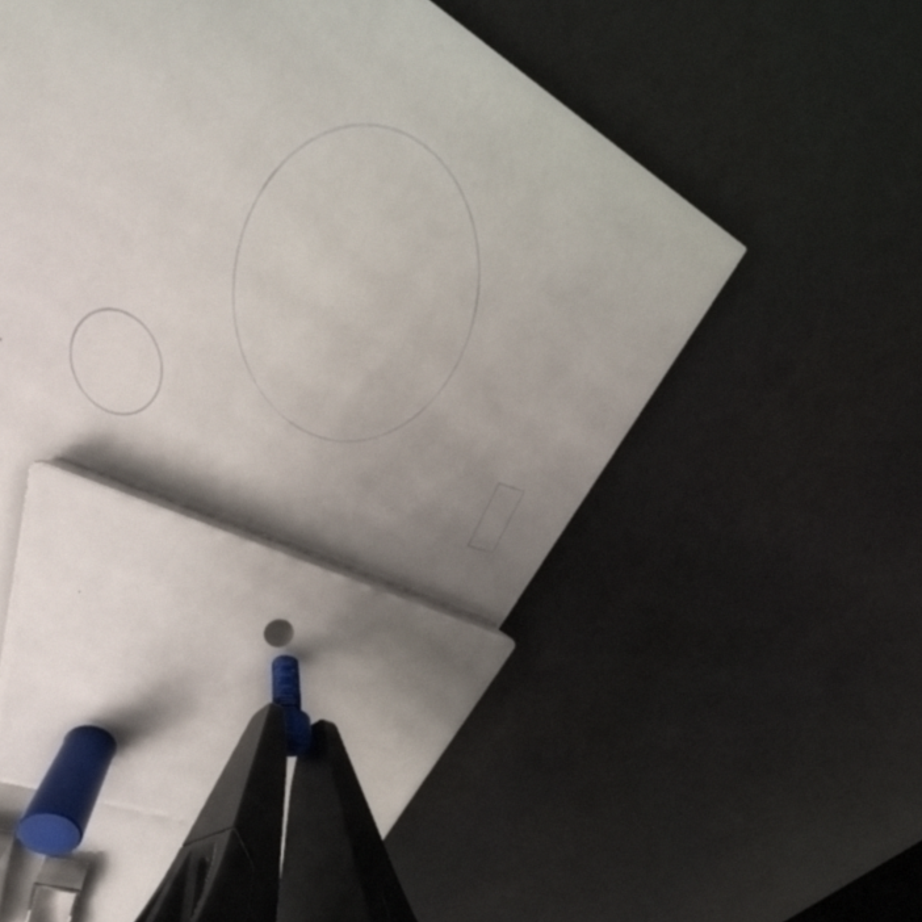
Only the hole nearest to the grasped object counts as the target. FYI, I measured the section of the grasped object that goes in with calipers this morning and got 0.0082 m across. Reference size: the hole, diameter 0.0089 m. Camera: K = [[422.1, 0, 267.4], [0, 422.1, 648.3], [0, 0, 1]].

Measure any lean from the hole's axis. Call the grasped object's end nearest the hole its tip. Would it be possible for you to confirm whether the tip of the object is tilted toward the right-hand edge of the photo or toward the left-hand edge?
It is tilted toward the right-hand edge.

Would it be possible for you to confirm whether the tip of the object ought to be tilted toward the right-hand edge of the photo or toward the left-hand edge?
It ought to be tilted toward the left-hand edge.

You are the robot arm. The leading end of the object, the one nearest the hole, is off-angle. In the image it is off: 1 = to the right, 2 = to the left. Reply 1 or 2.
1

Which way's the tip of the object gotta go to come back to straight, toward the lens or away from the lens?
Away

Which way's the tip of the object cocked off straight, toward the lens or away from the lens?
Toward

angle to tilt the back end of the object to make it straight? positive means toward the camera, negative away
+21°

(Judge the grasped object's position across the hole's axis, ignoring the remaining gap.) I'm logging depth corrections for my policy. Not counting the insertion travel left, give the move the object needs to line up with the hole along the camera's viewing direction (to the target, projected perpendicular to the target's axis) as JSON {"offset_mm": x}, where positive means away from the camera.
{"offset_mm": -8.8}

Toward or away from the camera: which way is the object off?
Away from the camera

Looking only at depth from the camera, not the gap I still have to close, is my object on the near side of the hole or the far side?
It's on the far side.
